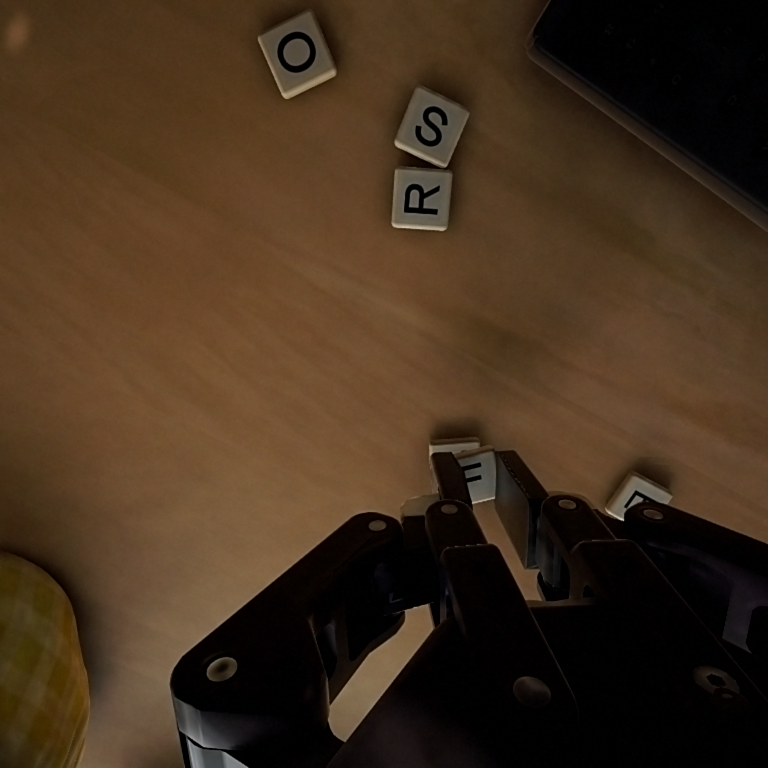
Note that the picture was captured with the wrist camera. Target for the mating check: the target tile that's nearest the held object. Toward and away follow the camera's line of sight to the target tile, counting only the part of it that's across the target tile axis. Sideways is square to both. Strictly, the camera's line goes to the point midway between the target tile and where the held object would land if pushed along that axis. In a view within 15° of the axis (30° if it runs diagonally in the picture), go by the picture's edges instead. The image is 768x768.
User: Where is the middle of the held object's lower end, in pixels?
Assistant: (470, 474)
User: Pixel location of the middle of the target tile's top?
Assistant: (455, 465)
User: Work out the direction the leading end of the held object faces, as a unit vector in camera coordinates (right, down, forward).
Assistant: [-0.03, -0.27, 0.96]
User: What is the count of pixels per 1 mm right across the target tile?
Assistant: 2.7
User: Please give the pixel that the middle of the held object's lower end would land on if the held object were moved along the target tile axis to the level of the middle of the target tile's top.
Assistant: (464, 460)
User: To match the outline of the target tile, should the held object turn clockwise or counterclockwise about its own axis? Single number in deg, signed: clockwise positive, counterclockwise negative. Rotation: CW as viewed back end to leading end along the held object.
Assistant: +10
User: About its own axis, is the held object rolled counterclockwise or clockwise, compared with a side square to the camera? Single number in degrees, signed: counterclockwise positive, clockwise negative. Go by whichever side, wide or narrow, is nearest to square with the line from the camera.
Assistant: -10
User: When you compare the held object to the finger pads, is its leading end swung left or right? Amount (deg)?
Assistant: 0°
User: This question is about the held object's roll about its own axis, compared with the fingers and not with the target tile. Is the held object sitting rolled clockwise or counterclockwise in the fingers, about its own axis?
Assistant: Counterclockwise
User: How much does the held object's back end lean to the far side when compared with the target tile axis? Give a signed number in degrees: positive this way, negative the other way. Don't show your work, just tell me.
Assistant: +2
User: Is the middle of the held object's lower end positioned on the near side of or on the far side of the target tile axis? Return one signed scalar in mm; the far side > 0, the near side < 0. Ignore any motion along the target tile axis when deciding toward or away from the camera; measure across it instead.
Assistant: -0.5
